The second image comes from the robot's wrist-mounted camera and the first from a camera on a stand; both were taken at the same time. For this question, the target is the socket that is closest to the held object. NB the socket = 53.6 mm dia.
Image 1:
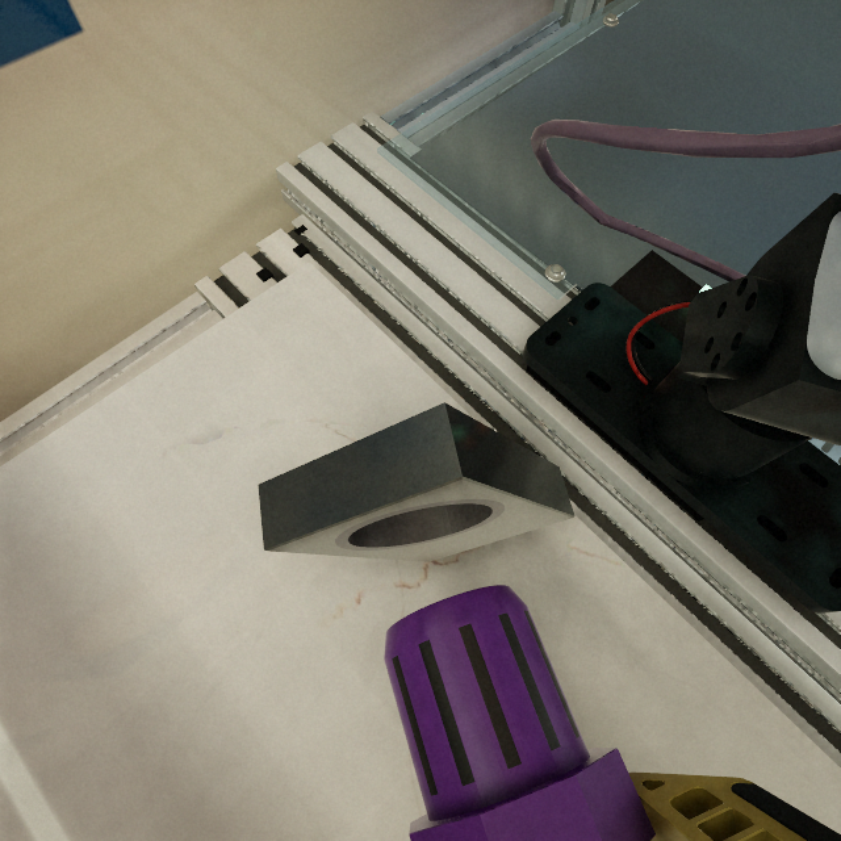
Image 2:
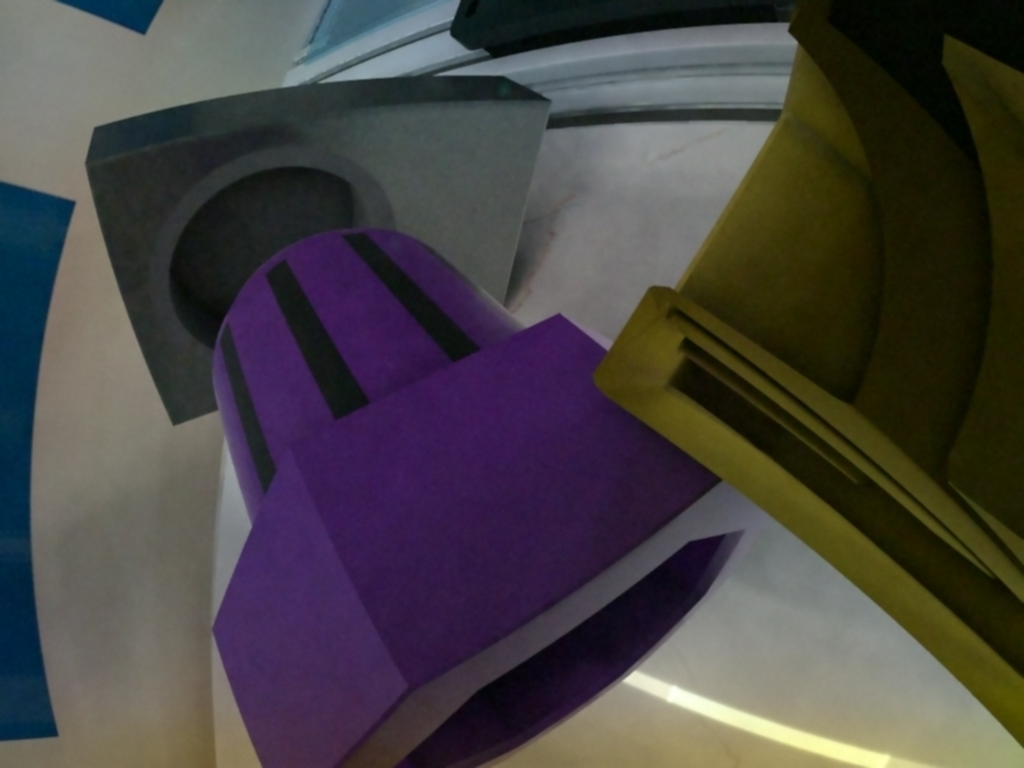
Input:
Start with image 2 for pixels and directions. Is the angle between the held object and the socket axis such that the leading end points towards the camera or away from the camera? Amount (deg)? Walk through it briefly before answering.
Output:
If it were straight, the held object would be seen about 46° from end-on
It's seen about 36° from end-on
Its tail end leans 46 - 36 = 10° towards the camera, so its leading end points away from the camera
Answer: 10° away

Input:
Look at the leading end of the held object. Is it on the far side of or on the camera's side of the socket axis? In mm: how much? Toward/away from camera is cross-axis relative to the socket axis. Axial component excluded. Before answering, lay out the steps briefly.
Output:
Image 2: leading end at (336, 339), socket at (278, 271)
Image 1: leading end at (448, 611), socket at (421, 527)
Let g be the gap along the axis, d the offset away from image 2's camera, and s the offset to the right in image 2
s ≈ 4.5 mm
In image 2 it looks 17.3 mm out along the axis: 0.59 g + 0.8 d - 0.02 s = 17.3
In image 1 it looks 30.2 mm out along the axis: 0.98 g + 0.15 d + 0.15 s = 30.2
Solving: g = 30.2 mm, d = -0.5 mm
Answer: 0.5 mm to the camera's side

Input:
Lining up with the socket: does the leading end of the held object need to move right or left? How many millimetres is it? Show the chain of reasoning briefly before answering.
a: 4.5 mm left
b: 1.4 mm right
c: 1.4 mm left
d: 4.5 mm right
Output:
Leading end at (336, 339), socket at (278, 271)
Gap along the axis ≈ 30.4 mm
Pushed straight in, it lands at (294, 260)
Its miss has a component of 18.7 px right
Scale that way ≈ 4.17 px/mm
Offset = 18.7 / 4.17 = 4.5 mm
Answer: a

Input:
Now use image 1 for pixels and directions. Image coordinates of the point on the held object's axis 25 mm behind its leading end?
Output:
(474, 686)

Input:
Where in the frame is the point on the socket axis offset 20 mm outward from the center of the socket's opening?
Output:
(432, 582)

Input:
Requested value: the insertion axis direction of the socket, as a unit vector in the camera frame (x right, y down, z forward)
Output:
[-0.20, -0.90, 0.39]

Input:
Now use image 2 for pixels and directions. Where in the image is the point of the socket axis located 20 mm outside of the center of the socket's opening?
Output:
(302, 321)

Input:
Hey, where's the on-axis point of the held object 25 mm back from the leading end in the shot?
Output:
(384, 416)

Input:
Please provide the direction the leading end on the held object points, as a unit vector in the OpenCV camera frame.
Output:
[-0.55, -0.56, 0.61]

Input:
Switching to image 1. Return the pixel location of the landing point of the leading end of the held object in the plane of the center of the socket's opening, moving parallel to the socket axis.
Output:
(431, 526)
